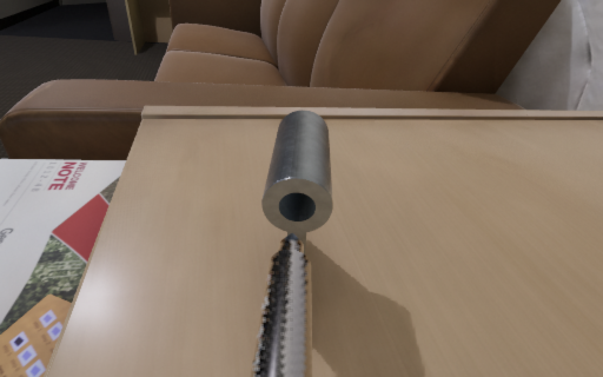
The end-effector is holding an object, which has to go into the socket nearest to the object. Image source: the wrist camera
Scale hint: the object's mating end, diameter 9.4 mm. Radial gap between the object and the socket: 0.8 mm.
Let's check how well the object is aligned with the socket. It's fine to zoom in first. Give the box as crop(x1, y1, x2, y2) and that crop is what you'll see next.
crop(160, 80, 430, 350)
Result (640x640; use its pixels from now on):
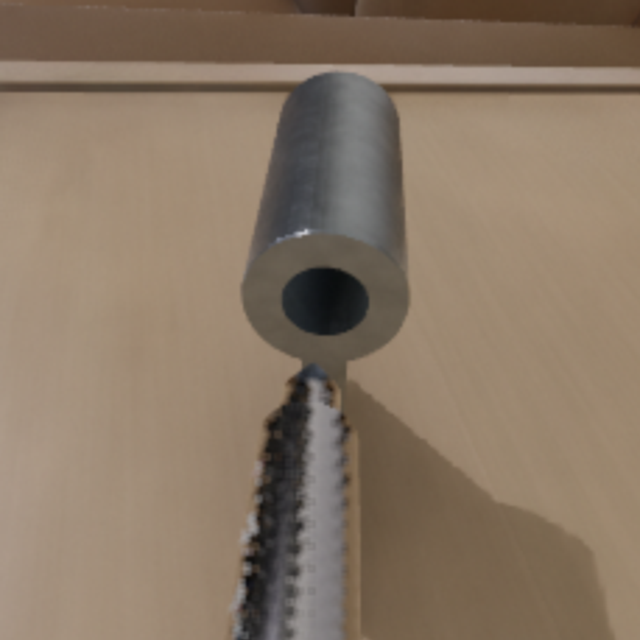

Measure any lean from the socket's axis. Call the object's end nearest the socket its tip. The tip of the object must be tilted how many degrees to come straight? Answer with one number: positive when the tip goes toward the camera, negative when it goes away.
+9°

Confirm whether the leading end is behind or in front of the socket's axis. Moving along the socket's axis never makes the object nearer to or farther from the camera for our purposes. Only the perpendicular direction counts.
In front

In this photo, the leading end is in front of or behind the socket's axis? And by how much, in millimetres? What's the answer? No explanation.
2.9 mm in front

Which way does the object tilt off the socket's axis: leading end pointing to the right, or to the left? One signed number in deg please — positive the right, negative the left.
-1
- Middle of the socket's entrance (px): [325, 302]
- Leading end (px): [313, 367]
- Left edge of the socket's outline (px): [281, 298]
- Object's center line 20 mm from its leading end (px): [302, 505]
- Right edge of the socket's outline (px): [369, 306]
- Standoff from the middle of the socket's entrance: 14.7 mm
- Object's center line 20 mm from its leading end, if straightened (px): [298, 531]
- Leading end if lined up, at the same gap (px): [318, 387]
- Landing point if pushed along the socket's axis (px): [321, 283]
